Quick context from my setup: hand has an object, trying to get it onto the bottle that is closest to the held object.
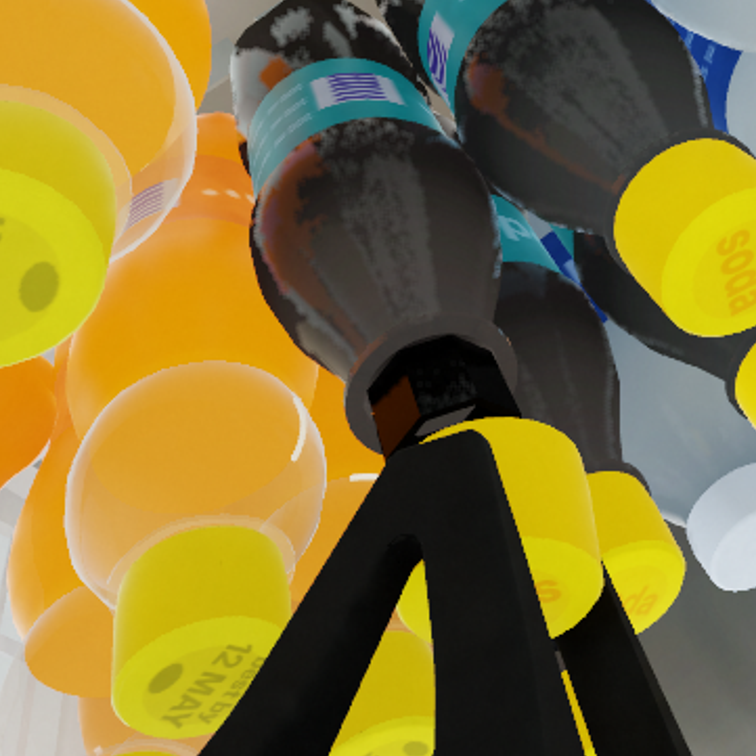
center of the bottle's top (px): [458, 456]
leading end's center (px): [490, 476]
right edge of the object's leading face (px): [581, 456]
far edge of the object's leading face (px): [510, 525]
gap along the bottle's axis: 6.3 mm
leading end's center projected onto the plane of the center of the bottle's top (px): [477, 445]
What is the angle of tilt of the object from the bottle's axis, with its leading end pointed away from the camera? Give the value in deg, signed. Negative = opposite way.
-5
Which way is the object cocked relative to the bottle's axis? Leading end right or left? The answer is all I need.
right
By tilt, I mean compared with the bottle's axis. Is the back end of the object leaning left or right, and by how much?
Left, 14°
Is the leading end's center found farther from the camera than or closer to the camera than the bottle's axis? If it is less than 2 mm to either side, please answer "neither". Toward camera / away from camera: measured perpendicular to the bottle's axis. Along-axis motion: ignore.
neither
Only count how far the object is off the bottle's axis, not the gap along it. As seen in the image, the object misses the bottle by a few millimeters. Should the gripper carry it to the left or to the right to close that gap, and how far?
To the left, 3.3 mm
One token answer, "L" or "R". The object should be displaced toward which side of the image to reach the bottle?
L
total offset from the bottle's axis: 3.4 mm
